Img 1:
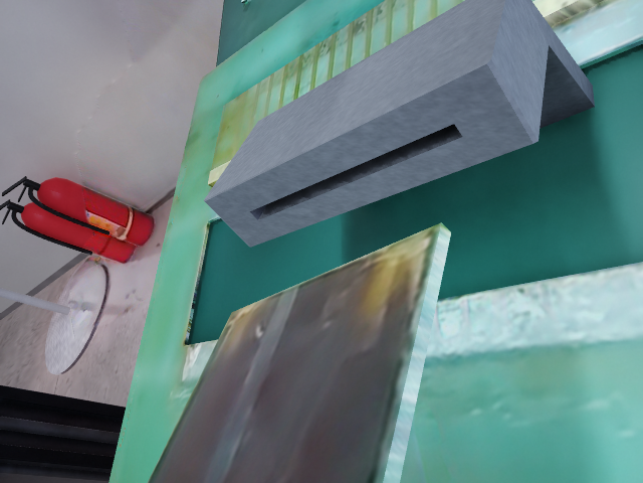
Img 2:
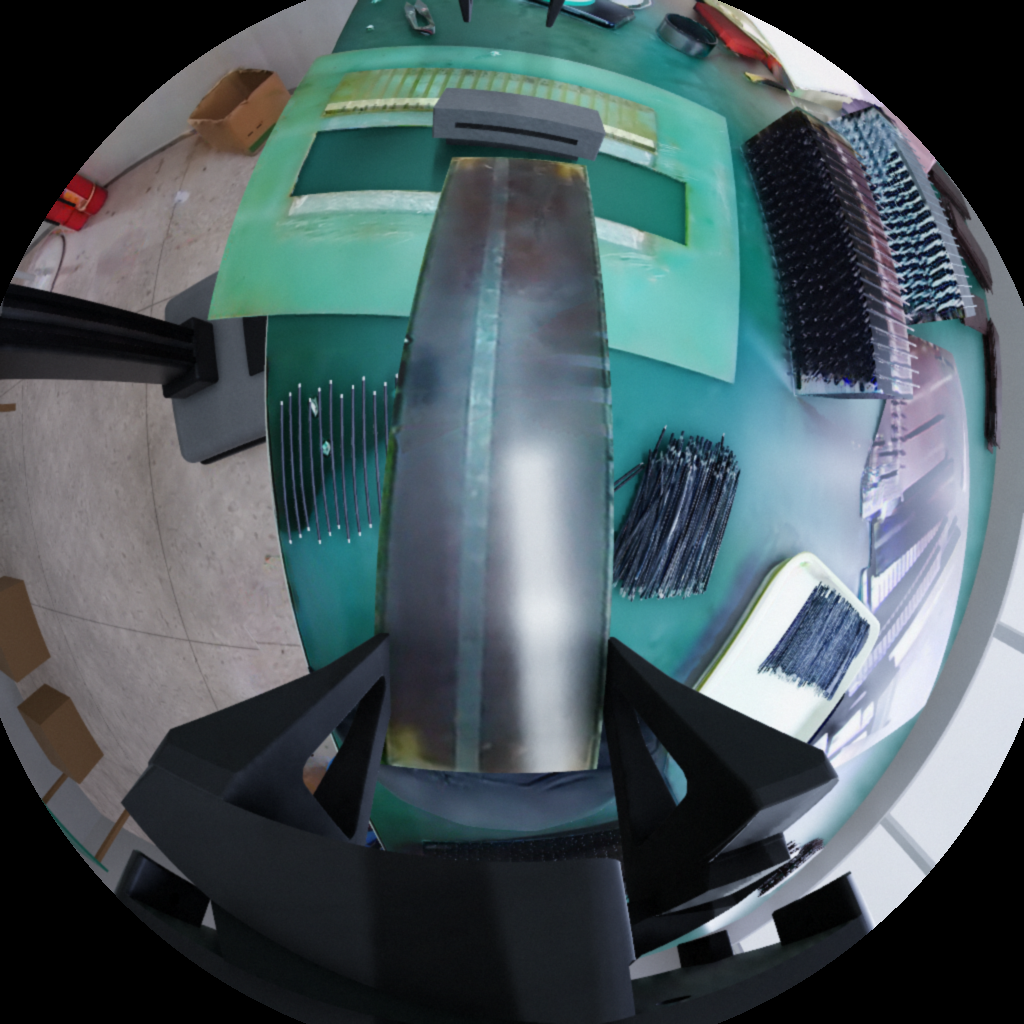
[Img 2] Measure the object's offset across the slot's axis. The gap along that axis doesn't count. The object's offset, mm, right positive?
3.1 mm

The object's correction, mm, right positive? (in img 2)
-3.1 mm

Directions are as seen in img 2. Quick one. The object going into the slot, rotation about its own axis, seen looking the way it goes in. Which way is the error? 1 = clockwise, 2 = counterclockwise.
2

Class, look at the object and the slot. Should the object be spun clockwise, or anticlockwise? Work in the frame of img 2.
clockwise

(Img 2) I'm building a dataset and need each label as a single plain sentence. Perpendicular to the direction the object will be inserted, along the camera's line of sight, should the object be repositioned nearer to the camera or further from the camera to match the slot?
It should be repositioned nearer to the camera.

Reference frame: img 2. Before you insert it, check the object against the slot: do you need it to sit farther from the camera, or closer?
Closer

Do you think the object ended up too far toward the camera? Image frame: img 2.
No
